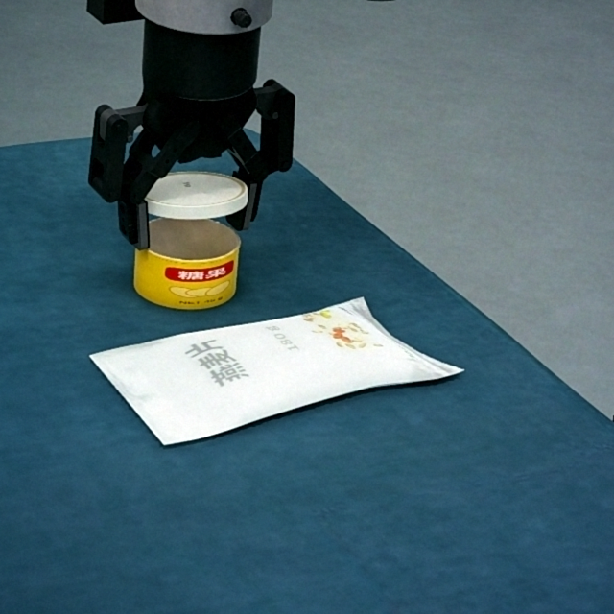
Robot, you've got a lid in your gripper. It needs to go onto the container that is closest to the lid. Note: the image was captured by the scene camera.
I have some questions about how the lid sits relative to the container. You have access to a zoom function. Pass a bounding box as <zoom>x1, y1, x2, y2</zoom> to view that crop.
<zoom>90, 120, 310, 340</zoom>
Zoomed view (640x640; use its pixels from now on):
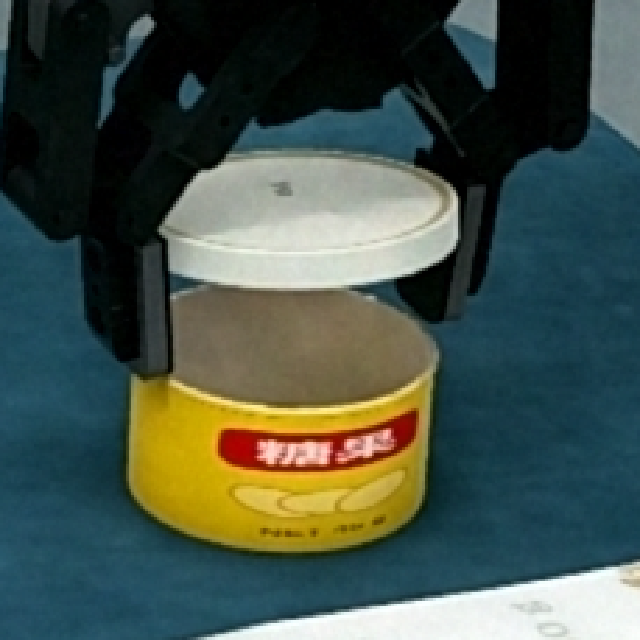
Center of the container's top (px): (284, 343)
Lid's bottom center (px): (295, 236)
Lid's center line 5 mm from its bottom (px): (295, 215)
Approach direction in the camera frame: [-0.09, 0.88, 0.46]
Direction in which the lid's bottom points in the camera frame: [-0.01, 0.93, 0.37]
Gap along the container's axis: 28 mm
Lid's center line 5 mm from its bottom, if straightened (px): (296, 216)
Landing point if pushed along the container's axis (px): (288, 344)

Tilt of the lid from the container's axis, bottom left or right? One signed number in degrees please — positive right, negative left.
+4

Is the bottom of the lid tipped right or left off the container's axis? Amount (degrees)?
4 degrees right

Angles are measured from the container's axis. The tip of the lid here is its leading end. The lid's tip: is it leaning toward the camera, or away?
toward

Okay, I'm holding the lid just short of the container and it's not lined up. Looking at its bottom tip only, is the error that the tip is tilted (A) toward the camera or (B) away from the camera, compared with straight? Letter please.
A

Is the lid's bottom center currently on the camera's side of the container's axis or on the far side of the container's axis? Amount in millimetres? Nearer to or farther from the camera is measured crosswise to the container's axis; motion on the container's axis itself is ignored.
1 mm to the camera's side

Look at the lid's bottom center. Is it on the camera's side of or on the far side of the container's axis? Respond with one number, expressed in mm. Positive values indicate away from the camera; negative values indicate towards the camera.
-1
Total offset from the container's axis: 1 mm
